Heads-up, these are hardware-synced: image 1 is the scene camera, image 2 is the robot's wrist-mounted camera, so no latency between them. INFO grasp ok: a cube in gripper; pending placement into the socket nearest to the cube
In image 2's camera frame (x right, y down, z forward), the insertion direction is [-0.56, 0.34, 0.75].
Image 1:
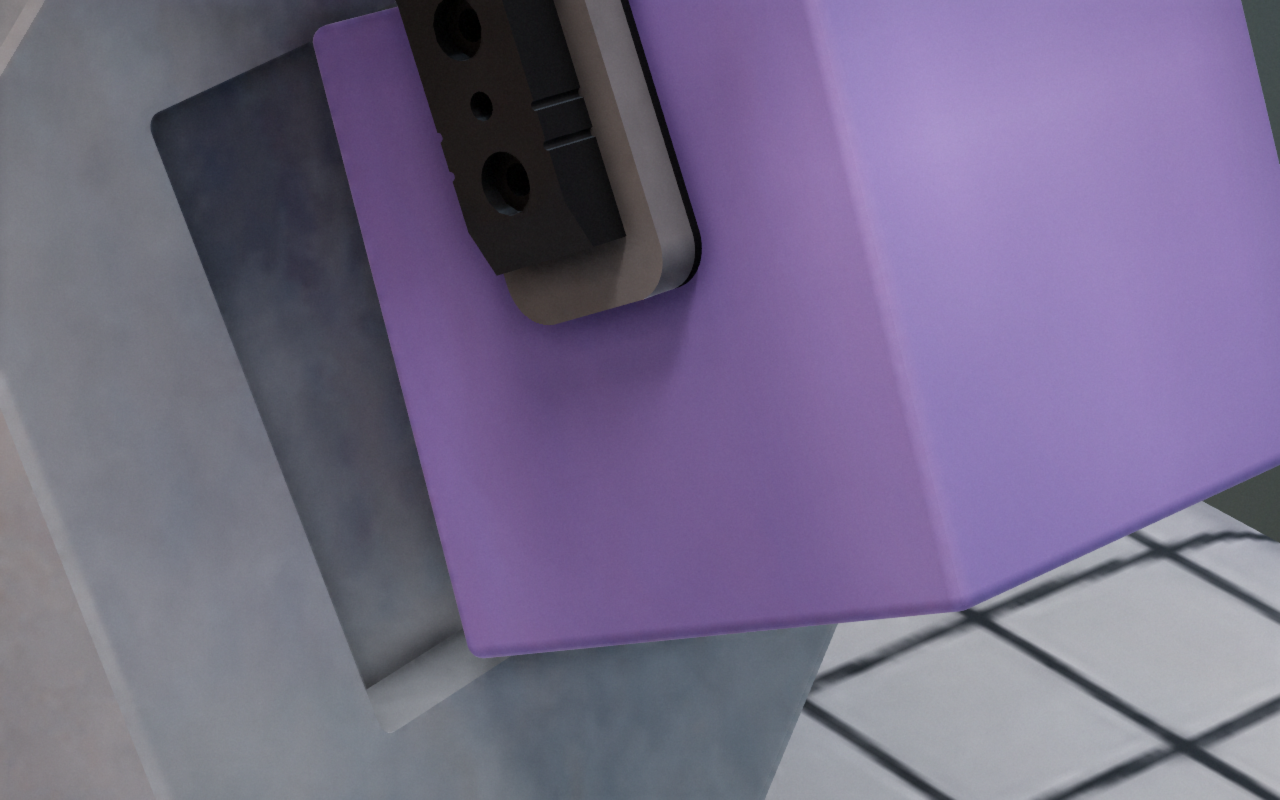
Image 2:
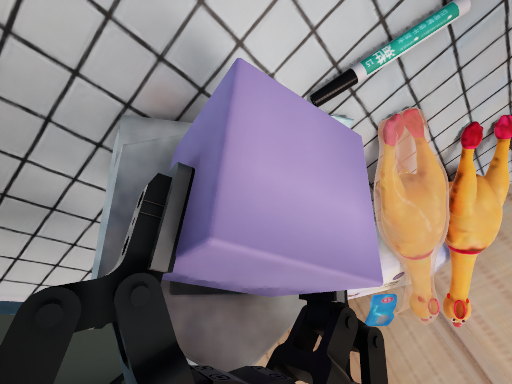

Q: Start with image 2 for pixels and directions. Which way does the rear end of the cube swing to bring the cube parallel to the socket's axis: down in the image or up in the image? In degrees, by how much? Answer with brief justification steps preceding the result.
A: Leading end at (222, 222)
50 mm back along its center line: (277, 190)
If it were straight, that would be at (278, 191)
The difference has a component of 1.3 px up in the image
At about 2.39 px/mm, that's 1.3 / 2.39 = 0.5 mm
Its rear end leans asin(0.5 / 50) = 1° that way, so its leading end points down in the image
Final answer: 1° down

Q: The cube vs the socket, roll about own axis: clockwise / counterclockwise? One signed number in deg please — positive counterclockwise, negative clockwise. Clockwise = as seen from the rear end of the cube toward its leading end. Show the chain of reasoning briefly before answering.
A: Across its leading end, its midline runs from (213, 288) to (230, 169)
Matched to the socket, that would run from (221, 289) to (223, 167)
So it's rolled about 8° clockwise
Final answer: -8

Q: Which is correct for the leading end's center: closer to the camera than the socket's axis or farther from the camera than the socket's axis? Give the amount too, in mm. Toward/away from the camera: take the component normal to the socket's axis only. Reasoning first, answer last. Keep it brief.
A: Image 2: leading end at (222, 222), socket at (234, 230)
Image 1: leading end at (599, 278), socket at (482, 313)
Let g be the gap along the axis, d the offset away from image 2's camera, and s the offset downward in image 2
s ≈ -7.3 mm
In image 2 it looks -4.1 mm out along the axis: 0.54 g + 0.84 d + 0.03 s = -4.1
In image 1 it looks 13.8 mm out along the axis: 0.7 g - 0.51 d - 0.49 s = 13.8
Solving: g = 7.7 mm, d = -9.5 mm
Final answer: 9.5 mm closer

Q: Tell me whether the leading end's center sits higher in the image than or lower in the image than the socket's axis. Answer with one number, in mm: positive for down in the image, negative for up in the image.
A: -7.3
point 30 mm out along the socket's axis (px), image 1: (674, 275)
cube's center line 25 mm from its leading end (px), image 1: (762, 248)
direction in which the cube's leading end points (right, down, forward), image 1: [-0.72, 0.11, 0.68]
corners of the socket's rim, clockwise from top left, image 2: (180, 163), (277, 188), (285, 293), (168, 295)
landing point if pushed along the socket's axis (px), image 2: (216, 225)
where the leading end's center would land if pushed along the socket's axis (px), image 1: (552, 287)
